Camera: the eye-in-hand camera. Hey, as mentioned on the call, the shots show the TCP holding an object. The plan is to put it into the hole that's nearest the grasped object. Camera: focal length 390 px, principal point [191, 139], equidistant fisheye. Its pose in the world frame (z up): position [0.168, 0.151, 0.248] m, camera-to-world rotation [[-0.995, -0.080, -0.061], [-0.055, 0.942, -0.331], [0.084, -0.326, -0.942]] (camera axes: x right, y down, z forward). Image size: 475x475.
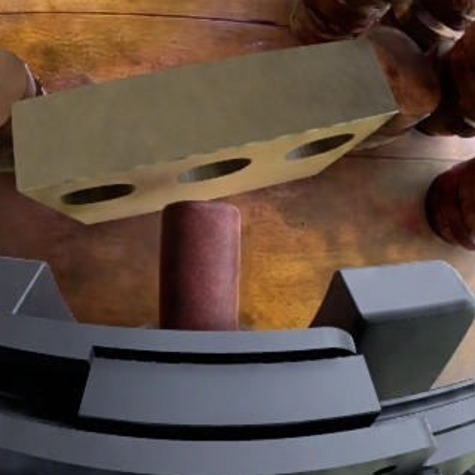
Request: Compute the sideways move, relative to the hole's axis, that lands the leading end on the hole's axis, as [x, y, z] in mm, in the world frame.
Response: [-9.4, -2.7, -7.0]

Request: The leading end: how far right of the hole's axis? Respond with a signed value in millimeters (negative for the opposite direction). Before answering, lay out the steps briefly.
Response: Leading end at [200, 204], hole at [213, 171]
Gap along the axis ≈ 13.9 mm
Pushed straight in, it lands at [192, 171]
Its miss has a component of 19.9 px left
Scale that way ≈ 2.35 px/mm
Offset = 19.9 / 2.35 = 8.5 mm
Answer: -8.5

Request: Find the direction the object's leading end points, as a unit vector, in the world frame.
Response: [0.03, -1.00, 0.02]

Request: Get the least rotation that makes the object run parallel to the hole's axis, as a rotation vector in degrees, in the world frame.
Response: [1, 0, 14]

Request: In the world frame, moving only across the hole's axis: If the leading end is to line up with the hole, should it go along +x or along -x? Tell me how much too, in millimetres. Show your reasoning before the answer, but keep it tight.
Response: Move right ≈ 8.5 mm, along [-0.95, -0.27, 0.17]
Move farther from the camera ≈ 8.5 mm, along [-0.16, -0.05, -0.99]
x: 8.5 × -0.95 + 8.5 × -0.16 = -9.4 mm
Answer: -x, 9.4 mm

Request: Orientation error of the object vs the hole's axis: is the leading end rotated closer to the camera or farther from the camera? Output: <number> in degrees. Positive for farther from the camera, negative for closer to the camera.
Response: 1

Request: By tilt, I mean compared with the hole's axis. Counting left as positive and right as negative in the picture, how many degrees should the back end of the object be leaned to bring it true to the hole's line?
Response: -14°

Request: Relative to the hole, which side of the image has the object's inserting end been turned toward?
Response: Right
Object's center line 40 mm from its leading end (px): [198, 302]
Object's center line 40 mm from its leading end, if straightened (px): [222, 299]
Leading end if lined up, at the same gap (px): [220, 202]
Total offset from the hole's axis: 12.0 mm
